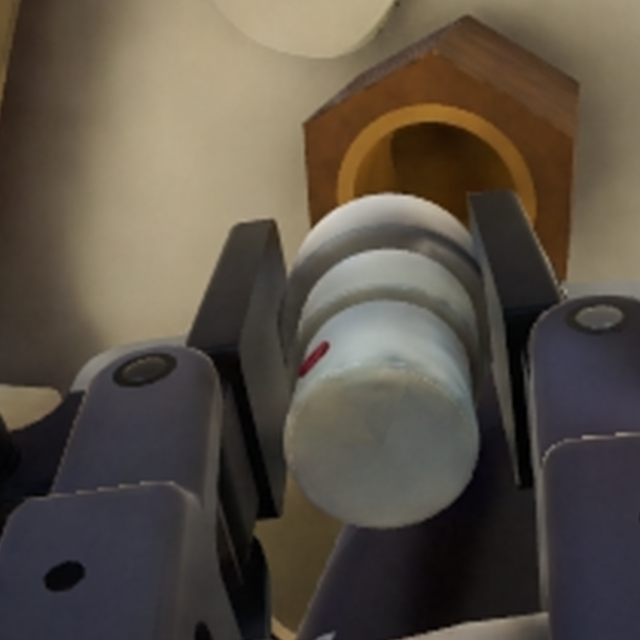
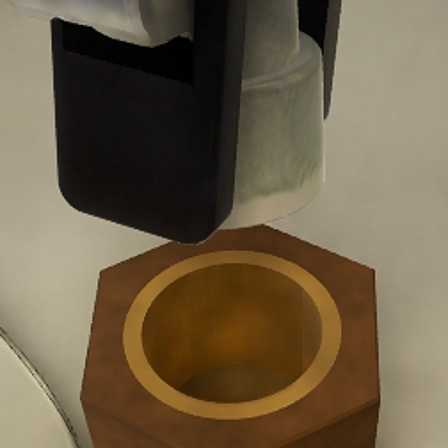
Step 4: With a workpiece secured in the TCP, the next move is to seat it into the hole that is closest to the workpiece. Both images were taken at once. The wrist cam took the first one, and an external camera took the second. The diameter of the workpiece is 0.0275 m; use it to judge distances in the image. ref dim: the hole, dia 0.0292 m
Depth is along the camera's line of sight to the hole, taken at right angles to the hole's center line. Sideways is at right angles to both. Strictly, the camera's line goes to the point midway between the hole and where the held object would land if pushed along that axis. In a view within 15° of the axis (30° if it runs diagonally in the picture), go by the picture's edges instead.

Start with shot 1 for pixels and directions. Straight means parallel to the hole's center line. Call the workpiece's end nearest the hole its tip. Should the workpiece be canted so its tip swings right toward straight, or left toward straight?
Right

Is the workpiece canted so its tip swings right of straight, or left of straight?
Left

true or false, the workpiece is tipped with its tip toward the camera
false
